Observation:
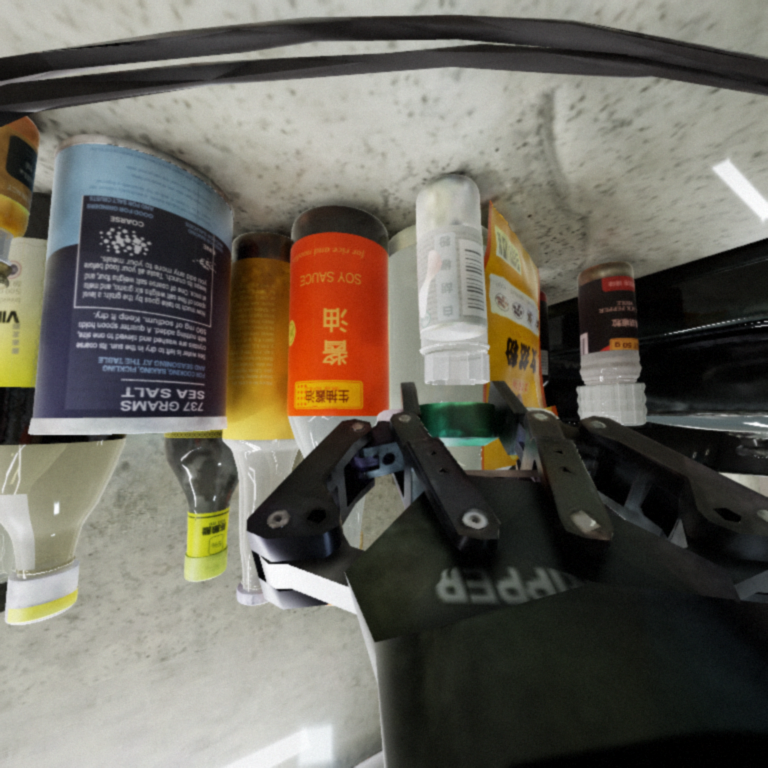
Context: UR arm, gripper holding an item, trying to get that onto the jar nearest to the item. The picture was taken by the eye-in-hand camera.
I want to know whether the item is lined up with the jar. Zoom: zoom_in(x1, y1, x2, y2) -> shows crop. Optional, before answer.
zoom_in(360, 310, 510, 460)
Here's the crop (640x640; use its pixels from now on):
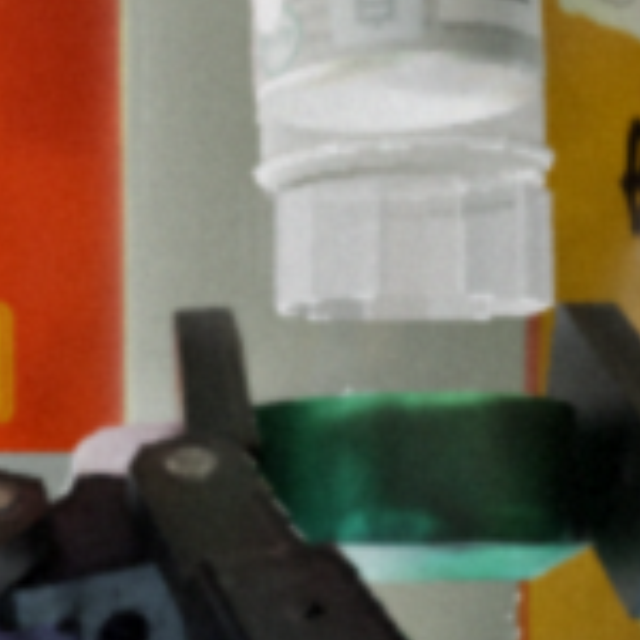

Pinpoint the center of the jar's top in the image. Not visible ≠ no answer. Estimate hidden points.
(408,310)

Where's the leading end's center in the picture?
(396,411)

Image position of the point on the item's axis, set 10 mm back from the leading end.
(399,495)

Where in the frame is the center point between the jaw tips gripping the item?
(386,368)

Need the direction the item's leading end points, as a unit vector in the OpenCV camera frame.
[0.00, -0.98, 0.17]

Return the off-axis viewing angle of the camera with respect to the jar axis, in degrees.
84°

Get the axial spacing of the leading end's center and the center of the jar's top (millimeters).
13.7 mm

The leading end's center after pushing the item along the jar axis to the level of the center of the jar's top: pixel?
(394,297)

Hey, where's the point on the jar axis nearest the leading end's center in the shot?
(410,414)

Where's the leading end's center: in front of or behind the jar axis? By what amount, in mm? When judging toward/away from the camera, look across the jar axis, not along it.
Unclear from this view: somewhere between 32.0 mm in front and 7.0 mm in front. I'd look again from closer, or from another side.

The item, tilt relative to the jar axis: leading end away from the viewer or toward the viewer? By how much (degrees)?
away, 4°

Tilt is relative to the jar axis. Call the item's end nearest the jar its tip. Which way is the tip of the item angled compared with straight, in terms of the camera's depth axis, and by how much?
Away from the camera, 4°
